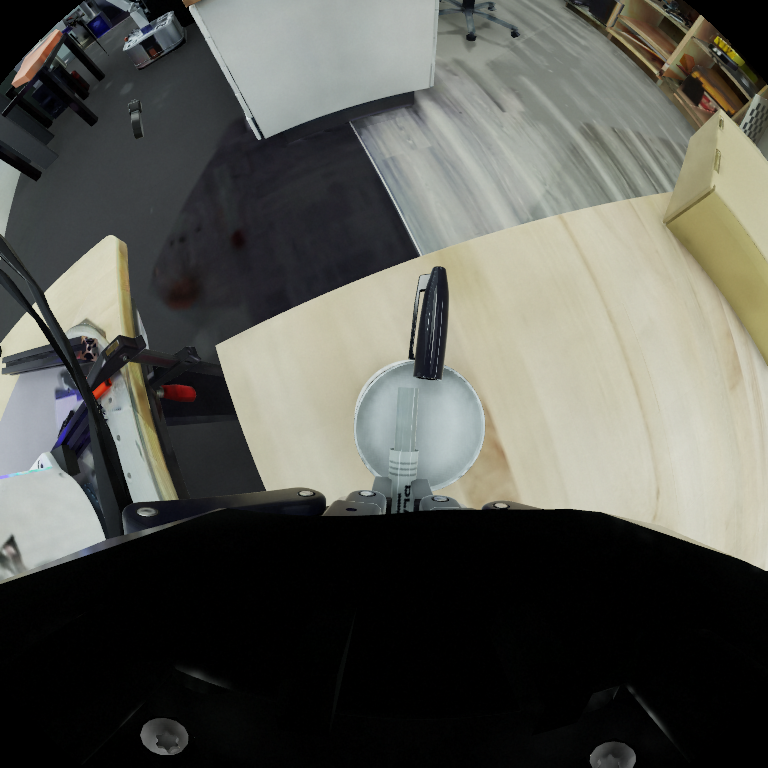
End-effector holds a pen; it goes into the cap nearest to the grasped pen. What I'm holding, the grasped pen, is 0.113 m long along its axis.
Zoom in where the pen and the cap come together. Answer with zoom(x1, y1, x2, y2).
zoom(360, 350, 460, 450)
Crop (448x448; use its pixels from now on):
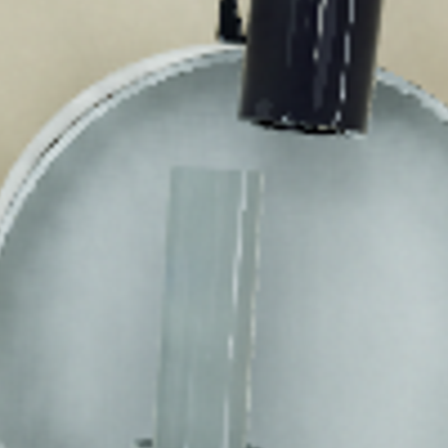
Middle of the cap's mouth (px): [301, 129]
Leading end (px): [215, 170]
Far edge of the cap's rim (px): [299, 132]
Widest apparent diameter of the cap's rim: 107 px
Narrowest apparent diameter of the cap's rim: 7 px
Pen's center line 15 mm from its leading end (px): [206, 327]
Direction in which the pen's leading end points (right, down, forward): [0.06, -1.00, 0.06]
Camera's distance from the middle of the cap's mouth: 14.5 cm
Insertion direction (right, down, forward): [0.13, -0.99, 0.04]
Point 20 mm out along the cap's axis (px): [275, 335]
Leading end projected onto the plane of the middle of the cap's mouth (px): [222, 118]
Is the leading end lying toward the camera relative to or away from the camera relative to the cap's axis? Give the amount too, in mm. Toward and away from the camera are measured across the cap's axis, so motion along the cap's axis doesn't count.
Unclear from this view: somewhere between 15.0 mm toward and 9.0 mm away. A closer look or another angle would help.
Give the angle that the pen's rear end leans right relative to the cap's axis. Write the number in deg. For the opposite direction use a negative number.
+4
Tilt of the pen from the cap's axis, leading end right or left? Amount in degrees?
4° left
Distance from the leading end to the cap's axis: 7.7 mm
